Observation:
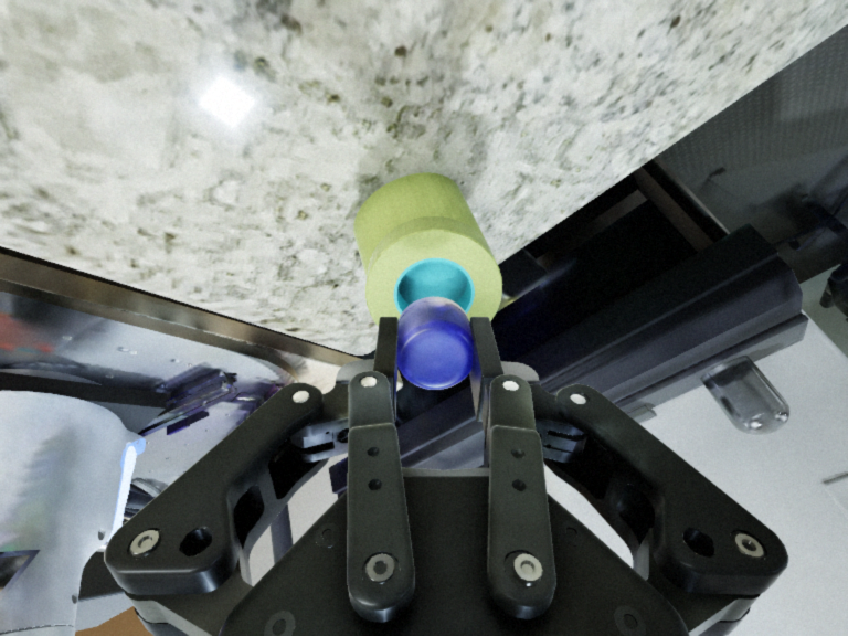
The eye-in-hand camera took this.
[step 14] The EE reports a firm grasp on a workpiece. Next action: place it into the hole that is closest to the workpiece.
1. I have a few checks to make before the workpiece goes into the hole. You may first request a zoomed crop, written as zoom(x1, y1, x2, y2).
zoom(340, 200, 540, 400)
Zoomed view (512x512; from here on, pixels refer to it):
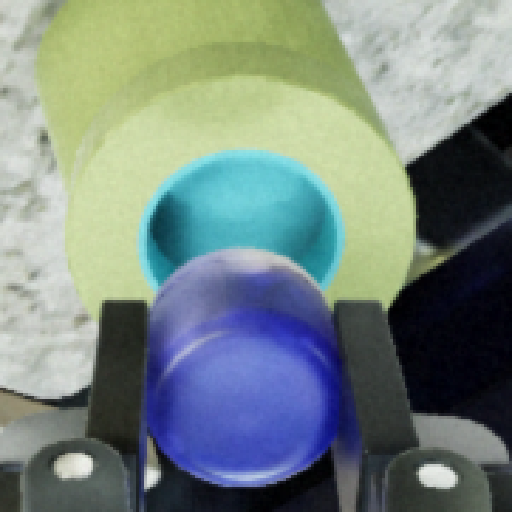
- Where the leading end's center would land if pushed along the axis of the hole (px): [229, 246]
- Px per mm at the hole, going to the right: 5.4
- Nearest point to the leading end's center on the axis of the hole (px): [253, 331]
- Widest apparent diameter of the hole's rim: 191 px
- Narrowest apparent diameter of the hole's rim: 165 px
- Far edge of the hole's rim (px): [250, 323]
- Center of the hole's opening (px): [241, 244]
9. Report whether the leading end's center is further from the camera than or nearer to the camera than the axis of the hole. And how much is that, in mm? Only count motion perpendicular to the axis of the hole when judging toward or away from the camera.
0.0 mm
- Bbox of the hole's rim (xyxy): [145, 156, 336, 324]
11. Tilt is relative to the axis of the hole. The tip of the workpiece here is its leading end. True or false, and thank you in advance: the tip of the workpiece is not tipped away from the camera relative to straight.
False
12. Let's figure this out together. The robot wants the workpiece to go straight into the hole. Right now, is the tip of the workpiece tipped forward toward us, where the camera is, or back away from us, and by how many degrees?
Back away from us, 6 degrees.
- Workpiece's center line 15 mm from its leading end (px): [243, 380]
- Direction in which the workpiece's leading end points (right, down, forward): [-0.03, -0.44, 0.90]
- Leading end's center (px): [239, 333]
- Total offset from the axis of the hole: 2.3 mm
